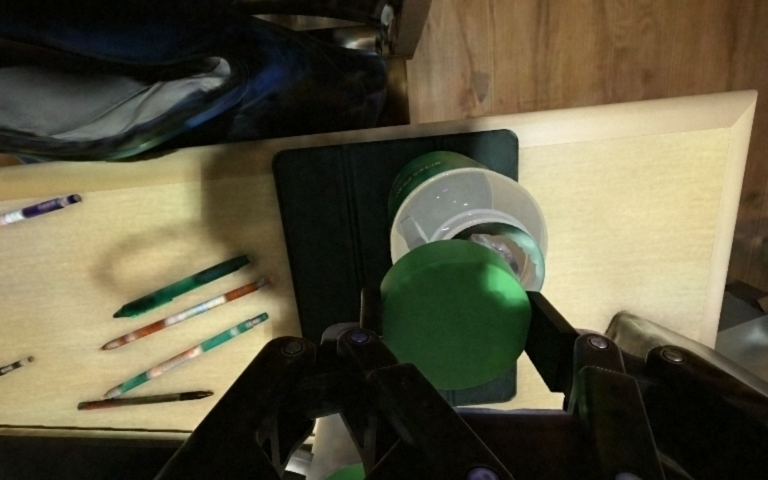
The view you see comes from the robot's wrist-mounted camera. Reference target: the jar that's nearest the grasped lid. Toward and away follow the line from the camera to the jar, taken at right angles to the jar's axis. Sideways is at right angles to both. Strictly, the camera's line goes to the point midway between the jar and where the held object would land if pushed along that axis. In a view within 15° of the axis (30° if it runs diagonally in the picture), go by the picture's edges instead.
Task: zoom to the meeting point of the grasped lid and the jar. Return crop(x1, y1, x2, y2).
crop(300, 110, 660, 470)
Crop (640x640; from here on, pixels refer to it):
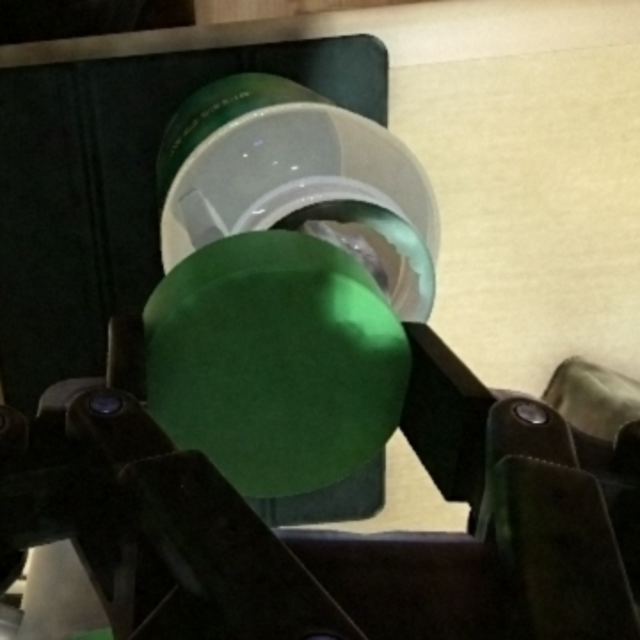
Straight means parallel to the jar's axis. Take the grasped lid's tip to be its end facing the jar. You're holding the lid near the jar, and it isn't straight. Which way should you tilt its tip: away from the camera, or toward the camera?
away
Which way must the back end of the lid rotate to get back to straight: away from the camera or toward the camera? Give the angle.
Toward the camera, 4°
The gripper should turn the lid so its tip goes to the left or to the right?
So the tip goes to the left.
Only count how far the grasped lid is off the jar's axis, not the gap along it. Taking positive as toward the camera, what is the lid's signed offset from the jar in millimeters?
-1 mm
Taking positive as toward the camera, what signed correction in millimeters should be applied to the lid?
+1 mm
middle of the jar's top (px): [336, 297]
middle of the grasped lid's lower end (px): [263, 346]
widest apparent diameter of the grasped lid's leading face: 255 px
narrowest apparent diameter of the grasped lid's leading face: 217 px
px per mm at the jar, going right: 4.2
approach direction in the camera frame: [-0.01, -0.30, 0.95]
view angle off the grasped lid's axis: 32 deg
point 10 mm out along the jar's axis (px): [347, 314]
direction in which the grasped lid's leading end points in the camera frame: [-0.01, -0.38, 0.93]
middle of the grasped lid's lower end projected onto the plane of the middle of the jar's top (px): [260, 337]
